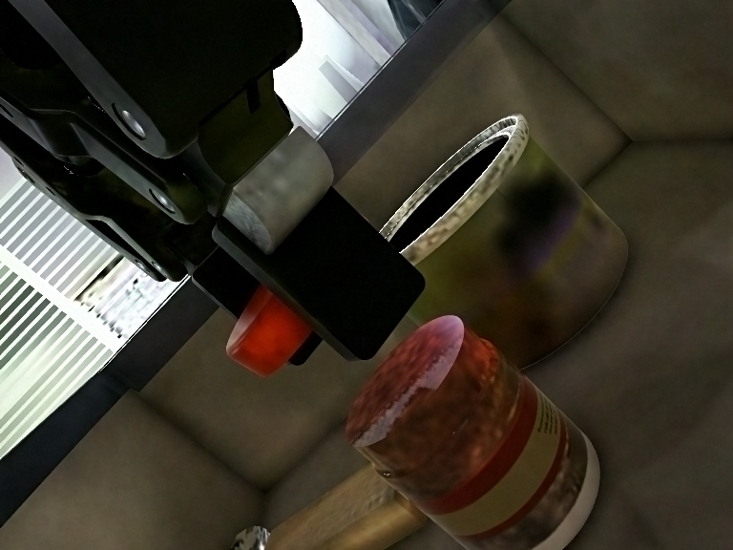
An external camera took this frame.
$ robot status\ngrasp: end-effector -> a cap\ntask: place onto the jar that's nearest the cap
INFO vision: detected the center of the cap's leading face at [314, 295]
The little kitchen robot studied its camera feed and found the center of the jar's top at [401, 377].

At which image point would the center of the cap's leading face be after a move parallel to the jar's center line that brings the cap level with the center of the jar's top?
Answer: [402, 375]
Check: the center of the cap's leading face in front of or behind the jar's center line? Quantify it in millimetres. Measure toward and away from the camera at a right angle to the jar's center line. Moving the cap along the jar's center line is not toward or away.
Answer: 0 mm
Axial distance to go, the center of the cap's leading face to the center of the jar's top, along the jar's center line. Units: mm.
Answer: 29 mm
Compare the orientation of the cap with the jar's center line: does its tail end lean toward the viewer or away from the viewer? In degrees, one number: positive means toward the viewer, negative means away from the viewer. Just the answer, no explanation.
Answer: 2.4
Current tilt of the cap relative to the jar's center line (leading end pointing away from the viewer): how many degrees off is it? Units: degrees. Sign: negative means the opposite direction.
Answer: 2.4
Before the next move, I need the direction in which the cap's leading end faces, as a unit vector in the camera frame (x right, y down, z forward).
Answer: [0.80, 0.55, 0.24]
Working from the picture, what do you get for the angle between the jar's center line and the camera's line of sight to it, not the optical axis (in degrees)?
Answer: 69.0°
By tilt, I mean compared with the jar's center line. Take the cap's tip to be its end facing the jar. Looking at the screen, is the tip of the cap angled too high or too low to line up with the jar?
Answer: Too high
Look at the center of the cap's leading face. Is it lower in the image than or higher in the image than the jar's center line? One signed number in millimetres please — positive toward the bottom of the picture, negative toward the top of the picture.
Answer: 0
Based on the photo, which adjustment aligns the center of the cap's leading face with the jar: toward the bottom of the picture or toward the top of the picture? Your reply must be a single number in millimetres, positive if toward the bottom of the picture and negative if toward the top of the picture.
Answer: 0
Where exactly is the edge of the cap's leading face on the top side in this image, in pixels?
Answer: [366, 219]
